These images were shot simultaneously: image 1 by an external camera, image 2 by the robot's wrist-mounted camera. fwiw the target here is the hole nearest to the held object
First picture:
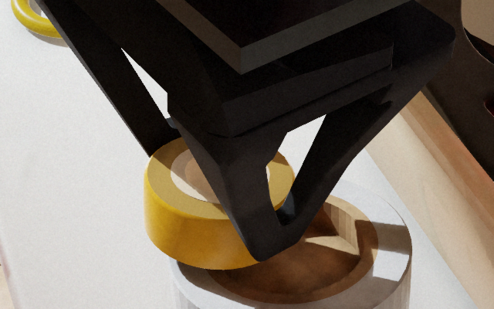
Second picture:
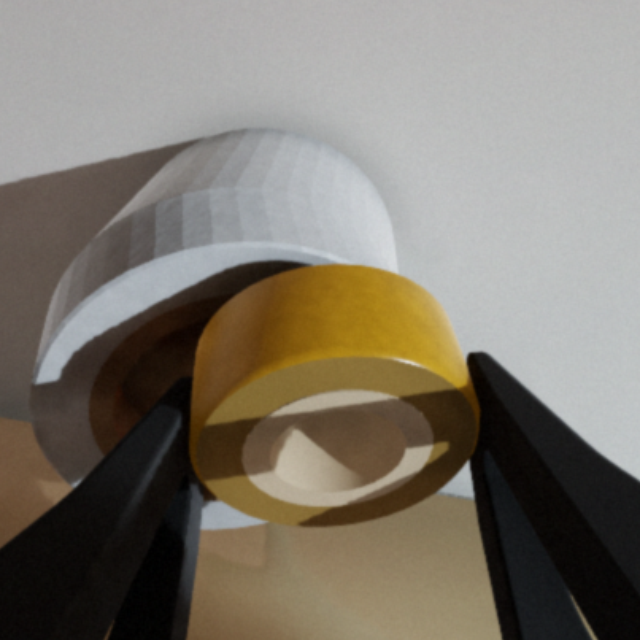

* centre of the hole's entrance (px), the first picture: [288, 242]
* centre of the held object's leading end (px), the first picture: [217, 222]
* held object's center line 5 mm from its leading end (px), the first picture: [218, 209]
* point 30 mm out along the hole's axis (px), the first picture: [284, 157]
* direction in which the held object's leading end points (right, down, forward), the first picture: [-0.06, 0.81, 0.58]
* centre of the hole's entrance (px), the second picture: [239, 407]
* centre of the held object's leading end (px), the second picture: [325, 356]
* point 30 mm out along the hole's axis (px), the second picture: [256, 564]
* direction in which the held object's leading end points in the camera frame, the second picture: [-0.09, -0.59, 0.80]
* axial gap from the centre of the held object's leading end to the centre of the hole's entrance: 5.1 mm
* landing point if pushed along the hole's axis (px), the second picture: [320, 336]
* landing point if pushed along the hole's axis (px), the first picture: [218, 236]

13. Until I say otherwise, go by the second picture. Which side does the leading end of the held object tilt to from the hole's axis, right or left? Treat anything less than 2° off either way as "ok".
right

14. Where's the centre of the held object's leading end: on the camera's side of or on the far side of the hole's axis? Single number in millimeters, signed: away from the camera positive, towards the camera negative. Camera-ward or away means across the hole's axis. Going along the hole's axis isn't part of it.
-13.2

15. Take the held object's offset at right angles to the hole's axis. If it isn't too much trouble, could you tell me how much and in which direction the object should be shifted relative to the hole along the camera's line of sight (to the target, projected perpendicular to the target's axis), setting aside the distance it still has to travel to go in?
13.2 mm away from the camera

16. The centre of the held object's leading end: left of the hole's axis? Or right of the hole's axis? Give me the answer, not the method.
right

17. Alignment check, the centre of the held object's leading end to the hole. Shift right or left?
left

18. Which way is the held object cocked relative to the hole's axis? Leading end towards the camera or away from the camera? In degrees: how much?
4.6° towards

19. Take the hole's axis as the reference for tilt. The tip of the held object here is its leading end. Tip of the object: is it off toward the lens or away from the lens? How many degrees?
Toward the lens, 4.6°

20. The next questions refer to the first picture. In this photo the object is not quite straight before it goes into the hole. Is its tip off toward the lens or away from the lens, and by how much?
Away from the lens, 1.7°

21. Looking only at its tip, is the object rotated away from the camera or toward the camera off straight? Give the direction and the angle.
Away from the camera, 1.7°

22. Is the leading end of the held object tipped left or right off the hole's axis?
left

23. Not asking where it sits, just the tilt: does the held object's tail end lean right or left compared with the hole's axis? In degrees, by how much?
7.0° right
